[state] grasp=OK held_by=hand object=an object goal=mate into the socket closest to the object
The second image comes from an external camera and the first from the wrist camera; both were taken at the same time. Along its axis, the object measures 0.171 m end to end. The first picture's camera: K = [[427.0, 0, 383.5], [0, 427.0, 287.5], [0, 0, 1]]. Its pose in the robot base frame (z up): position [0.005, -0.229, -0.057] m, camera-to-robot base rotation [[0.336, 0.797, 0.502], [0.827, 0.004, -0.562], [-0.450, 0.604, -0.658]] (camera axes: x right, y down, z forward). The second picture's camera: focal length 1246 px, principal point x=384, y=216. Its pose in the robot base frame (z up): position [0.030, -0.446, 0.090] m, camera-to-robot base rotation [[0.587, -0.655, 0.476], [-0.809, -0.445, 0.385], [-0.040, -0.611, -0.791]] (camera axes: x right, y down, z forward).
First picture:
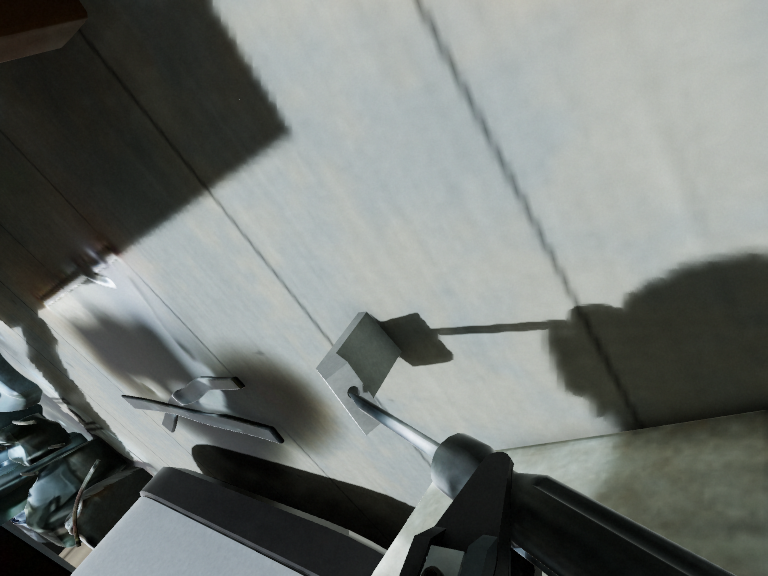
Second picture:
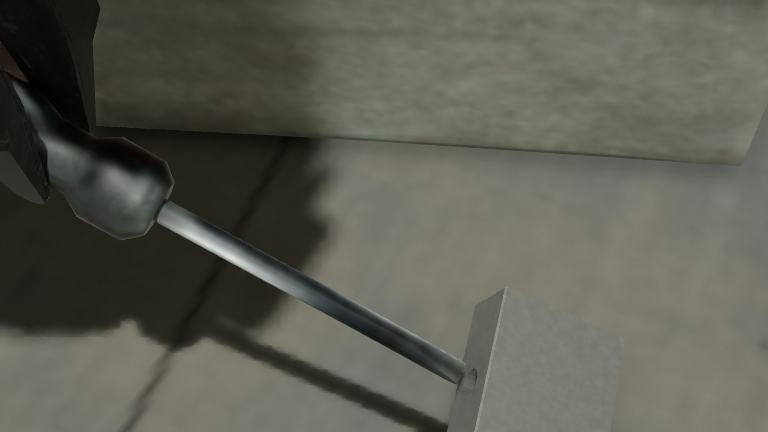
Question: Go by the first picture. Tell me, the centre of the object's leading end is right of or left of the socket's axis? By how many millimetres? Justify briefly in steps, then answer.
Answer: Leading end at x=351, y=396, socket at x=353, y=392
Gap along the axis ≈ 3.5 mm
Pushed straight in, it lands at x=350, y=395
Its miss has a component of 3.3 px left
Scale that way ≈ 1.88 px/mm
Offset = 3.3 / 1.88 = 1.8 mm
=> Left, 1.8 mm
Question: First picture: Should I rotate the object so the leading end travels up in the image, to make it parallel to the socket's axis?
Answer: No
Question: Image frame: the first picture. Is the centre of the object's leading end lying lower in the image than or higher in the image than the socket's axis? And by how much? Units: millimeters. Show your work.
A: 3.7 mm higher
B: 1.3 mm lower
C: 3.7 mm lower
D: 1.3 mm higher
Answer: Leading end at x=351, y=396, socket at x=353, y=392
Gap along the axis ≈ 3.5 mm
Pushed straight in, it lands at x=350, y=395
Its miss has a component of 2.5 px down in the image
Scale that way ≈ 1.92 px/mm
Offset = 2.5 / 1.92 = 1.3 mm
=> B
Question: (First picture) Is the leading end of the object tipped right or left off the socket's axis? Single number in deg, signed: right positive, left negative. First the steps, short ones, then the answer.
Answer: Leading end at x=351, y=396
50 mm back along its center line: x=405, y=431
If it were straight, that would be at x=378, y=426
The difference has a component of 27.7 px right
At about 2.35 px/mm, that's 27.7 / 2.35 = 11.8 mm
Its rear end leans asin(11.8 / 50) = 14° that way, so its leading end points left
=> -14
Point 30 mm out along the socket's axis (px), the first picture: x=368, y=407
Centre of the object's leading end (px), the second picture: x=461, y=374
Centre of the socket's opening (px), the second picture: x=469, y=382
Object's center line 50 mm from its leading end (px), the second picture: x=272, y=267
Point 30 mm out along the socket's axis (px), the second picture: x=356, y=335
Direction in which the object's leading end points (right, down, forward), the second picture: [0.87, 0.50, 0.05]
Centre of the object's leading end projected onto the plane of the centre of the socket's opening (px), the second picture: x=474, y=379
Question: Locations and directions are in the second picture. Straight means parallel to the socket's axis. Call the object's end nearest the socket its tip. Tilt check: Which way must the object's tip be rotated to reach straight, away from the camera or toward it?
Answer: The tip must be rotated 13° away from the camera.
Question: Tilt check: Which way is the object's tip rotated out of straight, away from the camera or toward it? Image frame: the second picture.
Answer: The tip is rotated 13° toward the camera.
